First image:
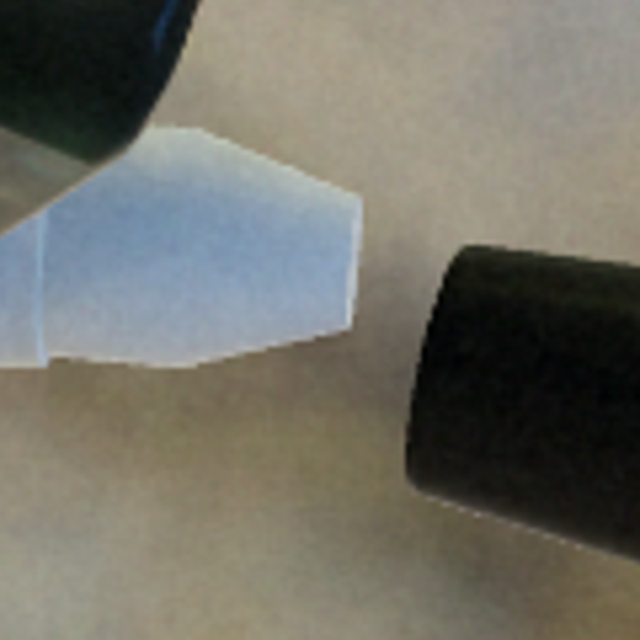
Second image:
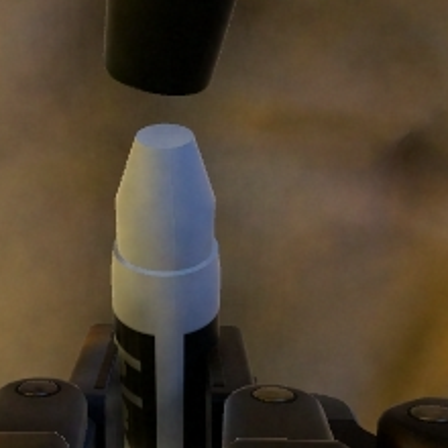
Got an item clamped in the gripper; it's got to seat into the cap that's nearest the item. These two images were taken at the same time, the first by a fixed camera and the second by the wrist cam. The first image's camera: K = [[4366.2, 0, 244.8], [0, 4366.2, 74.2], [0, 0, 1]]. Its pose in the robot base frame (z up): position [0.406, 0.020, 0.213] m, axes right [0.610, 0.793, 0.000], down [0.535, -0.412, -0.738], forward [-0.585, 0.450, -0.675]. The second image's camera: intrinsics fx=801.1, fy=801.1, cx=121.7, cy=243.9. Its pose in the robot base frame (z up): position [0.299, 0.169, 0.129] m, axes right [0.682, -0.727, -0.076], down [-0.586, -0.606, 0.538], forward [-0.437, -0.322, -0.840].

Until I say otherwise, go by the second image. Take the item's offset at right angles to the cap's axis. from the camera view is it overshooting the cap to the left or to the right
to the right
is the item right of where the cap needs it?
yes
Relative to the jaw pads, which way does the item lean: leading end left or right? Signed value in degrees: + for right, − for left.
0
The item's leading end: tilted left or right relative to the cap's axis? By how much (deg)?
left, 11 deg
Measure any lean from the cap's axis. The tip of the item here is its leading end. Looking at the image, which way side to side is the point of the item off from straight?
Left
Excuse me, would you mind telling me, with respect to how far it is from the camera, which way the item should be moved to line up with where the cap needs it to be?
Farther from the camera
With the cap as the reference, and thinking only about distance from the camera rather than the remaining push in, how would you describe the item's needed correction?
Further from the camera
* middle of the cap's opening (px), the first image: (440, 368)
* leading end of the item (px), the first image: (354, 263)
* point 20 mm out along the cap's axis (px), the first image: (132, 300)
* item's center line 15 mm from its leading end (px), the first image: (106, 241)
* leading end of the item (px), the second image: (164, 135)
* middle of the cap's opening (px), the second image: (157, 73)
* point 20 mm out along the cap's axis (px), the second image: (135, 191)
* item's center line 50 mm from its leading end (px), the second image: (166, 402)
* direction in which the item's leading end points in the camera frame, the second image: [-0.04, -0.84, -0.54]
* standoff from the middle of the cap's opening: 4.9 mm
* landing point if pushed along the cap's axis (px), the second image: (170, 102)
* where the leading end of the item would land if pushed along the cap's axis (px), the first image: (433, 280)
